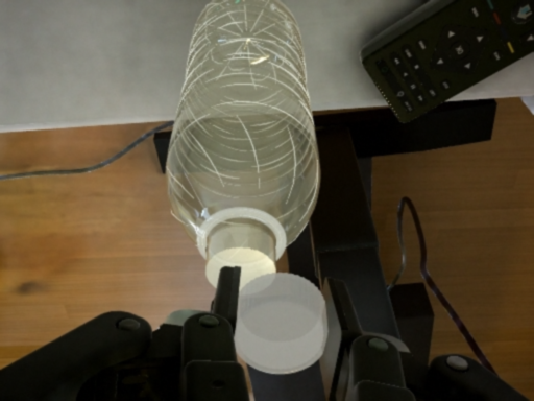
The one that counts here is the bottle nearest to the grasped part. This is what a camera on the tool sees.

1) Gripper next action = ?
Swing the grasped part's tail end 14° away from the camera, pivoting on its leading end. Move the grasped part 0.0126 m left. Then push it straight on.

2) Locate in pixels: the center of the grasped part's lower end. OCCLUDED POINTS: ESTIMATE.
[279, 310]

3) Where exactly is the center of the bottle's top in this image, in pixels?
[240, 272]

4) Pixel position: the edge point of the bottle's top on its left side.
[204, 272]

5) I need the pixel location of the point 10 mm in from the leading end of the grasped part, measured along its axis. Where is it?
[280, 331]

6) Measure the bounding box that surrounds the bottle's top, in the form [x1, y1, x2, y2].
[205, 247, 276, 295]

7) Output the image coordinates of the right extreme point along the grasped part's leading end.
[326, 310]

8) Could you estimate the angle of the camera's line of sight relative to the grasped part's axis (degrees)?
38

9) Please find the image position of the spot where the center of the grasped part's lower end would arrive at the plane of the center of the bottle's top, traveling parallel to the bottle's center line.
[278, 271]

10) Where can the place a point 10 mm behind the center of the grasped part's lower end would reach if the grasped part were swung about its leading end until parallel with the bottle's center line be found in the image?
[280, 337]
